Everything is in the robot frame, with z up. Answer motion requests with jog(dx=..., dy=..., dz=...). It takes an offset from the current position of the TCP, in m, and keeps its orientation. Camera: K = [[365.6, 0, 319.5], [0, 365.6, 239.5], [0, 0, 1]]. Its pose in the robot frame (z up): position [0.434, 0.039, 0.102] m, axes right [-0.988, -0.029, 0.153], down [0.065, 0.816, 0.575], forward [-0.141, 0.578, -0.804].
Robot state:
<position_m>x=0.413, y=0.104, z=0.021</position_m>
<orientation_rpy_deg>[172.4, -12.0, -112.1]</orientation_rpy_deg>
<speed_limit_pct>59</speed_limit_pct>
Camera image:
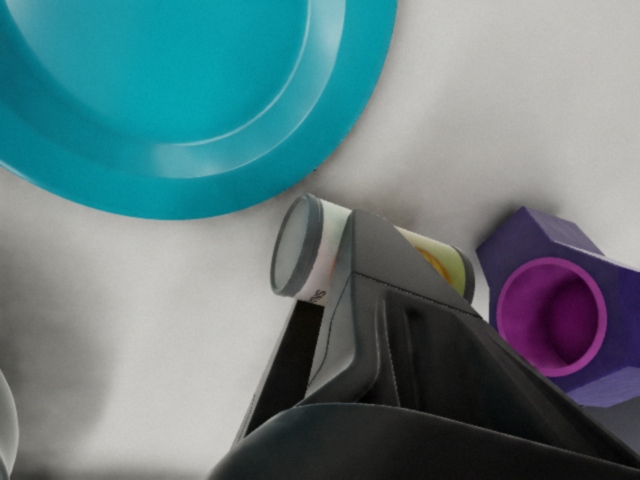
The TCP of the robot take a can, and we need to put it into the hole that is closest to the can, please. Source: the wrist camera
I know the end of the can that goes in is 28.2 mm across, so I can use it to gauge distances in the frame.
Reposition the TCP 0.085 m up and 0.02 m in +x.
jog(dx=0.020, dy=0.000, dz=0.085)
